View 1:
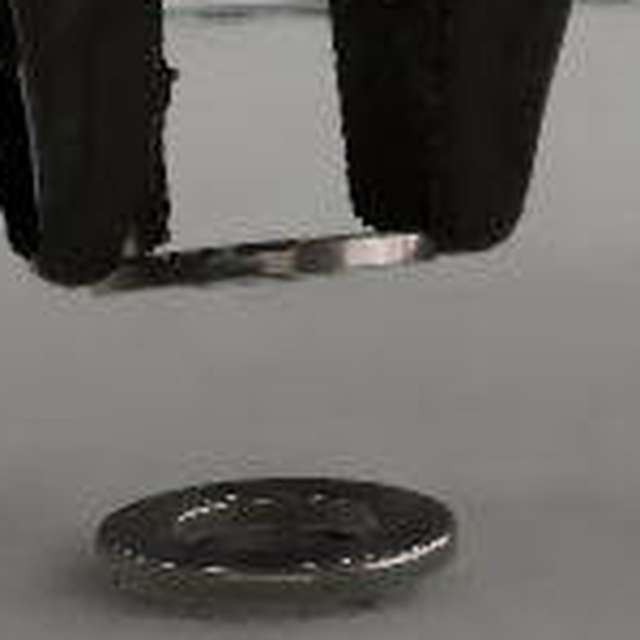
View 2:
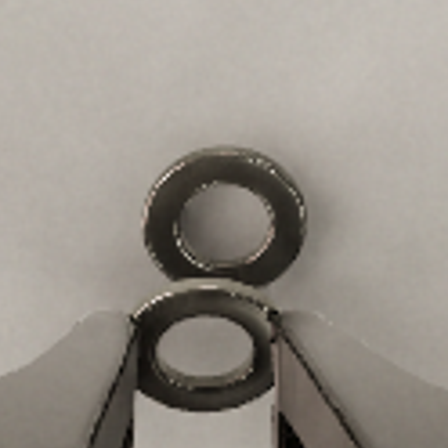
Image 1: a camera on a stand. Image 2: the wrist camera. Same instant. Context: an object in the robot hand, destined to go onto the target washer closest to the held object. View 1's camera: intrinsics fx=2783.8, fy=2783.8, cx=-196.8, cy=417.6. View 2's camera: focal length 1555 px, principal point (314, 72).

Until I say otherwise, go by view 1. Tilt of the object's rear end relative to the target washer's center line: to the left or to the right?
left
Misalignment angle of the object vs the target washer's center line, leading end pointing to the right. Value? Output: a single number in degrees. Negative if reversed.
+3
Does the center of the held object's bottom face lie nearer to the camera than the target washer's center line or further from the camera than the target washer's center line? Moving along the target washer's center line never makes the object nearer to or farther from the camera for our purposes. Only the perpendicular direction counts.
further
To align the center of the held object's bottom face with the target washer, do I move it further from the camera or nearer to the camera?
nearer
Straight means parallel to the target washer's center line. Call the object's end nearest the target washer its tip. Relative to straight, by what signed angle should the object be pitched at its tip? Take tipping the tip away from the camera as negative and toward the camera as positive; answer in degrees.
-11°
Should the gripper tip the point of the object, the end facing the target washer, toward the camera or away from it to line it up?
Away from it
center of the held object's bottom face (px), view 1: (261, 282)
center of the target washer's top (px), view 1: (273, 518)
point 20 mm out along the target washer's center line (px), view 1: (257, 154)
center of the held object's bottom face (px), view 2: (205, 341)
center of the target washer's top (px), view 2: (225, 227)
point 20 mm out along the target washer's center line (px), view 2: (229, 316)
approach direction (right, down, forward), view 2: [-0.08, -0.38, 0.92]
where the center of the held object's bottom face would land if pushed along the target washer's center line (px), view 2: (204, 289)
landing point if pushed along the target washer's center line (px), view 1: (270, 478)
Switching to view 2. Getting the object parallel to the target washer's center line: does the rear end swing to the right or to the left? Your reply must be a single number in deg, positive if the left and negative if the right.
-1
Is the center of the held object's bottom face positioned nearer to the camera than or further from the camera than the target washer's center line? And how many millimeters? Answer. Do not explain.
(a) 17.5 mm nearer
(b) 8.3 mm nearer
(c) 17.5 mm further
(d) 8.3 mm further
d
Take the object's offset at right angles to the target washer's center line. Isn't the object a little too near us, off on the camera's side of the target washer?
No
